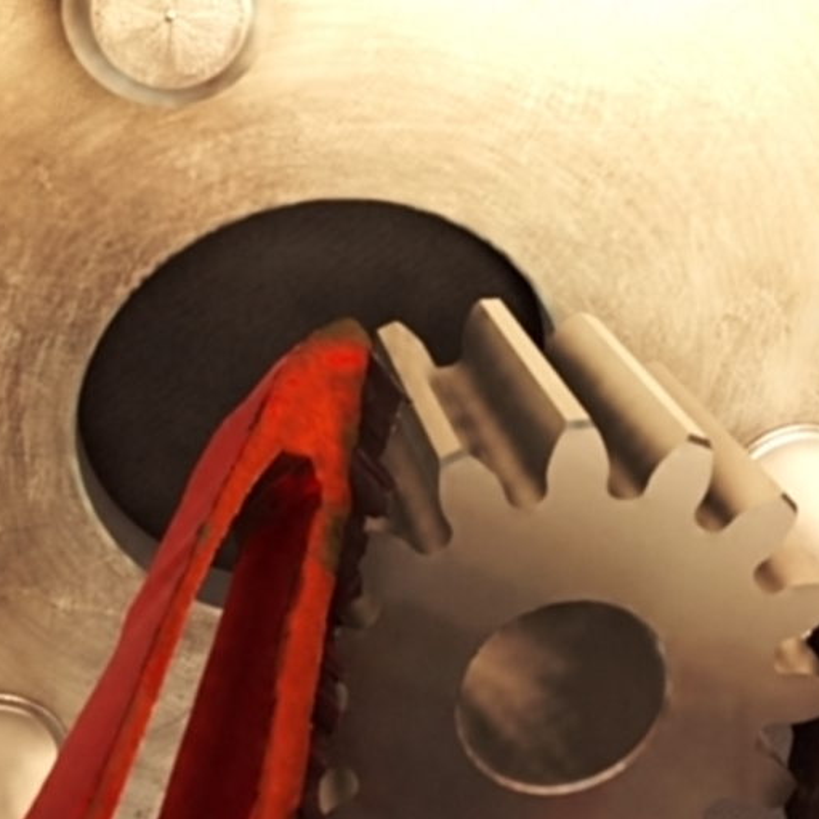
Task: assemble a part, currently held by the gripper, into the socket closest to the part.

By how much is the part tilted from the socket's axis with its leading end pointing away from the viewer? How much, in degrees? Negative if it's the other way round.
9
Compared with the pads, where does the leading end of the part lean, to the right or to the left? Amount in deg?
0 deg
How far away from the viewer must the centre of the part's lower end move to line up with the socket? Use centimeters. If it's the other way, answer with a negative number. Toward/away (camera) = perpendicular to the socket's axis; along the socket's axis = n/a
0.1
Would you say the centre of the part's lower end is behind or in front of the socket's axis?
in front
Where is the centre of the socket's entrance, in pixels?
(328, 428)
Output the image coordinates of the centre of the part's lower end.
(480, 527)
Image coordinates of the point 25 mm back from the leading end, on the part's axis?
(563, 695)
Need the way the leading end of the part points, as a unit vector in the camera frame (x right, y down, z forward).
[-0.17, -0.30, 0.94]
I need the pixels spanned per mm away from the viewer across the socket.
8.1
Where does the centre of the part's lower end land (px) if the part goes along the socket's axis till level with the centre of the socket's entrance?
(423, 388)
